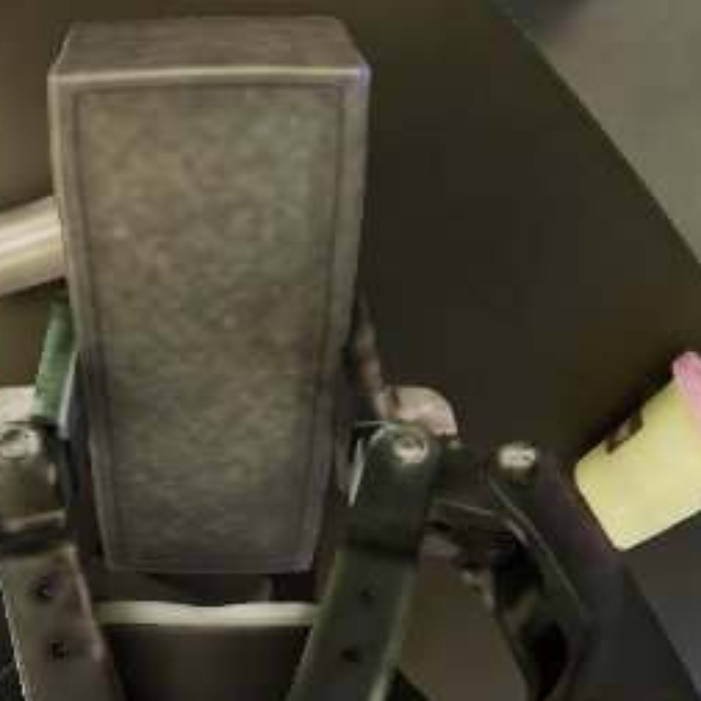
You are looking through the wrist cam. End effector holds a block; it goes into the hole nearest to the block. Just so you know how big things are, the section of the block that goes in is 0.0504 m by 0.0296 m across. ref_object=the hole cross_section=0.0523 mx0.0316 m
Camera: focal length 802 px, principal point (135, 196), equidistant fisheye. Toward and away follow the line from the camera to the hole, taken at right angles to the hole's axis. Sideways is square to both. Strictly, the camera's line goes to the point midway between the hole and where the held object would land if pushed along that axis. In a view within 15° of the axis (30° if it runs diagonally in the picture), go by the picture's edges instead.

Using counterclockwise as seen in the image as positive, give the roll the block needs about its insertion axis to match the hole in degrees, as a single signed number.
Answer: -10
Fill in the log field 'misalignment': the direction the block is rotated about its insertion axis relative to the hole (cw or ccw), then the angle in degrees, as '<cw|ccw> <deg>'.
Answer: ccw 10
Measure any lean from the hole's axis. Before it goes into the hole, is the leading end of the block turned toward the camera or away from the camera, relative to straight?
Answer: away
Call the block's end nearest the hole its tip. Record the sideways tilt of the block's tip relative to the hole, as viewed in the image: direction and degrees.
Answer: Right, 20°
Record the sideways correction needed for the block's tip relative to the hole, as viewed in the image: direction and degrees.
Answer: Left, 20°
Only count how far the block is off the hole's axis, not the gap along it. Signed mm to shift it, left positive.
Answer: -2.8 mm
